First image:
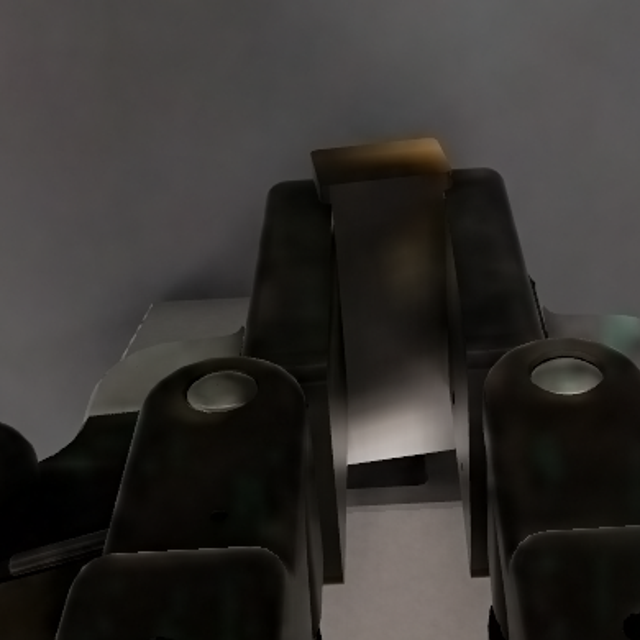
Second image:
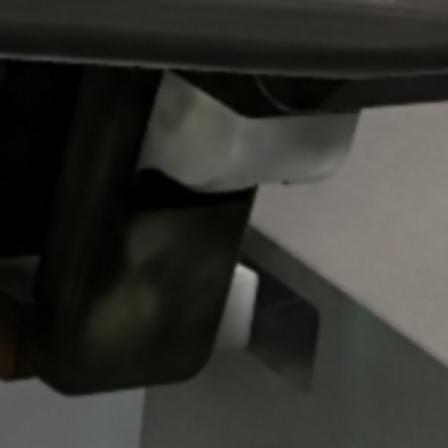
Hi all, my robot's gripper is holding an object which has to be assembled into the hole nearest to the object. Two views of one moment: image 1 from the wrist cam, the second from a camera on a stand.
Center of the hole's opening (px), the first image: (357, 466)
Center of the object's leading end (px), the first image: (394, 433)
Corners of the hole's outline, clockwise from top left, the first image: (291, 448), (426, 442), (428, 485), (283, 492)
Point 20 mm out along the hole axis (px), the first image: (347, 290)
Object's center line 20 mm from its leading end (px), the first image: (385, 266)
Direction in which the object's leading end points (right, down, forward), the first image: [0.04, 0.94, 0.35]
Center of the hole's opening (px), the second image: (269, 320)
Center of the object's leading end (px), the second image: (212, 293)
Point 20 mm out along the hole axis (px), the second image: (120, 372)
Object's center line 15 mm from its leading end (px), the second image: (103, 307)
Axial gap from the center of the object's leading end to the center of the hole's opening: 4.7 mm
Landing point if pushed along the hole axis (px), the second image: (246, 281)
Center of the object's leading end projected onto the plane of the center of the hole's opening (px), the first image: (396, 474)
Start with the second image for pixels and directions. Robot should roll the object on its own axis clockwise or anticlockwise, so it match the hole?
clockwise
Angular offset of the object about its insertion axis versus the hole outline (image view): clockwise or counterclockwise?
counterclockwise
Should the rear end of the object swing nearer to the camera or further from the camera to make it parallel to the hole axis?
Further
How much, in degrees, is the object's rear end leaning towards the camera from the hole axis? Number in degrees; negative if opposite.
+7
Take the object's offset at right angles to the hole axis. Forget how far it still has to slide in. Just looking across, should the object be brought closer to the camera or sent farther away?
closer
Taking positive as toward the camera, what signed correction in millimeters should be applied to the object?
+1.6 mm
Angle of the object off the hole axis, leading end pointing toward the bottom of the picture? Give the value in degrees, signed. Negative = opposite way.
+9
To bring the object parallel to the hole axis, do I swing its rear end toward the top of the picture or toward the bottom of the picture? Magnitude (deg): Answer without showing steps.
Down, 9 deg
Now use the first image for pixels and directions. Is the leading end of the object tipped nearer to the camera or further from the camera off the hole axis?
Further
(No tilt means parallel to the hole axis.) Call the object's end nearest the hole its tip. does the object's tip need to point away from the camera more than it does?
no
